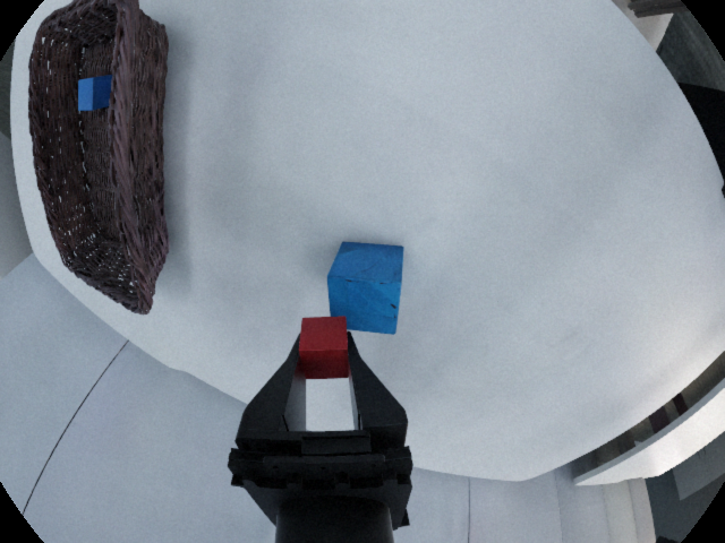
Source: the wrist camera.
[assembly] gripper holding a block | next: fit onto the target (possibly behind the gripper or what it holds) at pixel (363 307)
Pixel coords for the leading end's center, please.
[325, 332]
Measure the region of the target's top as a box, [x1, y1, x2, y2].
[325, 275, 402, 335]
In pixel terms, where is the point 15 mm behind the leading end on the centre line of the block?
[325, 348]
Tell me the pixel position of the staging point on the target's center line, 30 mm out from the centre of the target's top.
[355, 339]
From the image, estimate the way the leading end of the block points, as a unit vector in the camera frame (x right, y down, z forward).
[-0.09, -0.56, 0.82]
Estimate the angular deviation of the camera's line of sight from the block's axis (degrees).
46
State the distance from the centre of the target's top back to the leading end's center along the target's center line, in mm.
20
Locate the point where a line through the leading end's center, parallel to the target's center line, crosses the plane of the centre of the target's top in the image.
[332, 312]
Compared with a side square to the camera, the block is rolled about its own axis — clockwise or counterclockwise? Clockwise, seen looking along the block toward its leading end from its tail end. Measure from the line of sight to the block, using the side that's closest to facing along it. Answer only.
Counterclockwise
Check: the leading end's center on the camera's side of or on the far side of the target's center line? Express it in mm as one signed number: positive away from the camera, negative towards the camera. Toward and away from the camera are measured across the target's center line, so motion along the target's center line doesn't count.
+13
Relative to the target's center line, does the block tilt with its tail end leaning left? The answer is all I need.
No
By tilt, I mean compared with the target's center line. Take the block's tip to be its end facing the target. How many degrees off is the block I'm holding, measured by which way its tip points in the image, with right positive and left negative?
-13°
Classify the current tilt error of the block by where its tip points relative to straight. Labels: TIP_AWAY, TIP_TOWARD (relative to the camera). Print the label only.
TIP_AWAY
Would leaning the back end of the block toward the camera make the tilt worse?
Yes
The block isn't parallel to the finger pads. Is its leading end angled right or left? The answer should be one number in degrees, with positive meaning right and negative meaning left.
-1
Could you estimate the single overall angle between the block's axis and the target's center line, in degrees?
14
